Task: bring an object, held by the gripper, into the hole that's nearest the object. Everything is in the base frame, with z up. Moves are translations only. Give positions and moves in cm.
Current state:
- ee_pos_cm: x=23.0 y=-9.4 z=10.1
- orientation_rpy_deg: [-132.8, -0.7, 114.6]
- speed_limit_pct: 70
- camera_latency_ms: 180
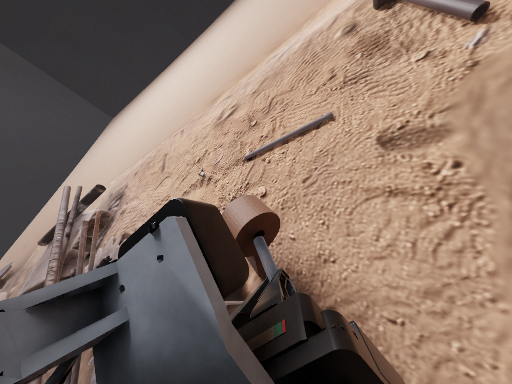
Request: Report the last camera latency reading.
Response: 180 ms
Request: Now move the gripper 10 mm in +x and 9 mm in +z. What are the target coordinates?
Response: x=24.0 y=-9.4 z=11.0
